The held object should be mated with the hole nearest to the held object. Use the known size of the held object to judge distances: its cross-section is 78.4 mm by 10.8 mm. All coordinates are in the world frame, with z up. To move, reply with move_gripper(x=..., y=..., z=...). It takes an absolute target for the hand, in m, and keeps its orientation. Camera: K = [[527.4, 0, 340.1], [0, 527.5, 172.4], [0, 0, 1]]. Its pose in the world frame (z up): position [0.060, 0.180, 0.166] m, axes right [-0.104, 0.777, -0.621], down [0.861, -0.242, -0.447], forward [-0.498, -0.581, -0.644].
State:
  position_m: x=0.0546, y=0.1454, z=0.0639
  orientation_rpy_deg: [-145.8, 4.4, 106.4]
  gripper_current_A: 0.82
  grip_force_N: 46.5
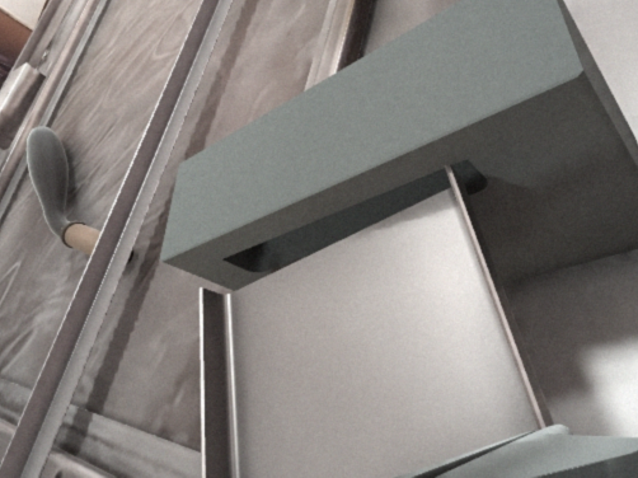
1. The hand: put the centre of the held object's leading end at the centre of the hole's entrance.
move_gripper(x=0.0485, y=0.1464, z=0.0576)
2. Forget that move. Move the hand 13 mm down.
move_gripper(x=0.0546, y=0.1454, z=0.0509)
